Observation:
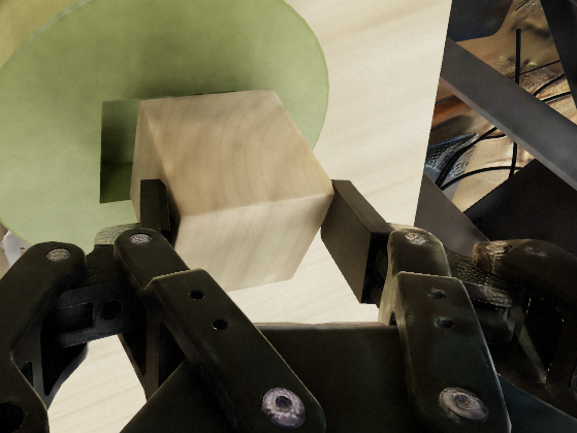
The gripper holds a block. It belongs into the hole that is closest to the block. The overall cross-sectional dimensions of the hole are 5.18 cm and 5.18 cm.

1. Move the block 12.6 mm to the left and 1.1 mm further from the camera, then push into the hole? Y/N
No. Tilt the block's tail end 3° to the right and 5° nearer to the camera, pivoting on its leading end. Then make that move, and guide it straight in.

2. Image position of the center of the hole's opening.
[165, 149]

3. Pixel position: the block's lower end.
[197, 143]

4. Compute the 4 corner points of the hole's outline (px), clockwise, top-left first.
[102, 101], [236, 90], [215, 188], [99, 204]

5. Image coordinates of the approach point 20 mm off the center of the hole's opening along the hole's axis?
[179, 183]

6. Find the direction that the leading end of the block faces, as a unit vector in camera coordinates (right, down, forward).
[-0.27, -0.71, 0.65]

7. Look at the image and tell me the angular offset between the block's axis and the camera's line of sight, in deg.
50°

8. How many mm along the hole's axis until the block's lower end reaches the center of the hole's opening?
5.9 mm

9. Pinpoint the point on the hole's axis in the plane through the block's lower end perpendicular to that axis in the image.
[169, 159]

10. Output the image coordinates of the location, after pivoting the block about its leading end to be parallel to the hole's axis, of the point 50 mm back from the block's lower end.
[247, 241]

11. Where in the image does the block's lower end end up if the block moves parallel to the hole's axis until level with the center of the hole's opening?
[192, 134]
